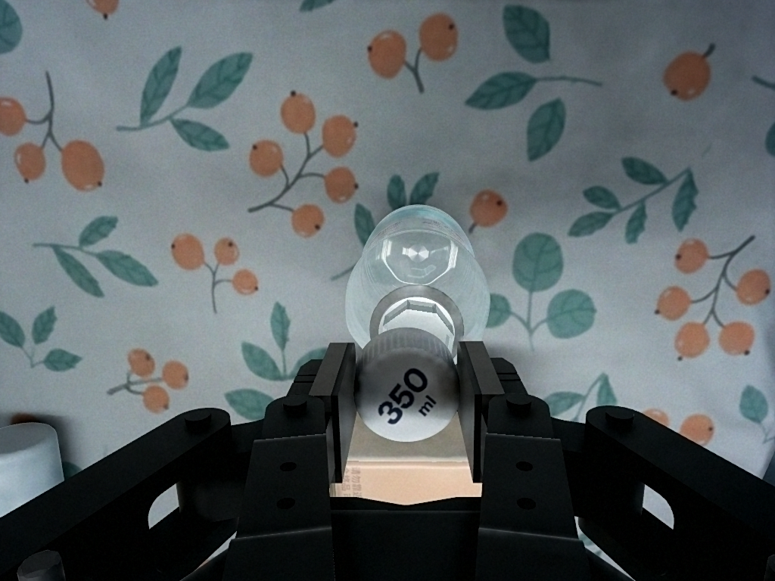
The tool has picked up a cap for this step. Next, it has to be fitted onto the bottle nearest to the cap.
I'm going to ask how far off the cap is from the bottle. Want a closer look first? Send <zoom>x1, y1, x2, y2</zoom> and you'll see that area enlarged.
<zoom>340, 300, 500, 460</zoom>
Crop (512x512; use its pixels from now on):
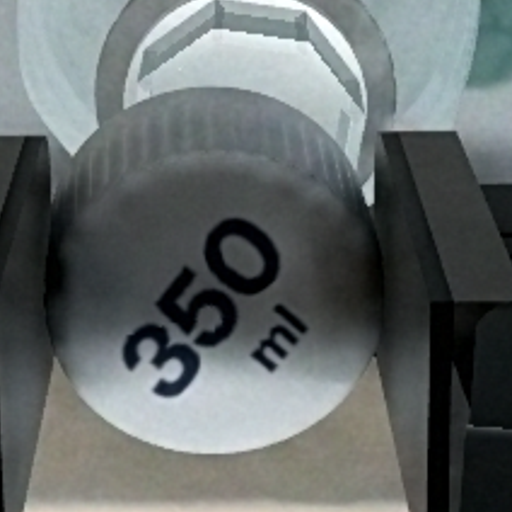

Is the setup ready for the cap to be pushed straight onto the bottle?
No. Swing the cap's tail end 5° left and 4° to the near side, pivoting on its leading end. Shift the cap 3.1 mm right and 4.0 mm to the near side. Then push it straight on.

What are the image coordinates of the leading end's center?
[208, 232]

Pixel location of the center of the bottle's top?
[244, 144]

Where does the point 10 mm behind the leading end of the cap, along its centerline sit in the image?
[214, 286]

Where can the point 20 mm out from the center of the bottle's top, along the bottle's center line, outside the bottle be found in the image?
[242, 223]

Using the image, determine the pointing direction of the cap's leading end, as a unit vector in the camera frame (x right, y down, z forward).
[-0.02, -0.32, 0.95]

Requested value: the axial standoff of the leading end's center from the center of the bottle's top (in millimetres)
13.1 mm

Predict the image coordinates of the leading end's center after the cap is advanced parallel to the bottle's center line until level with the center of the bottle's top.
[211, 181]
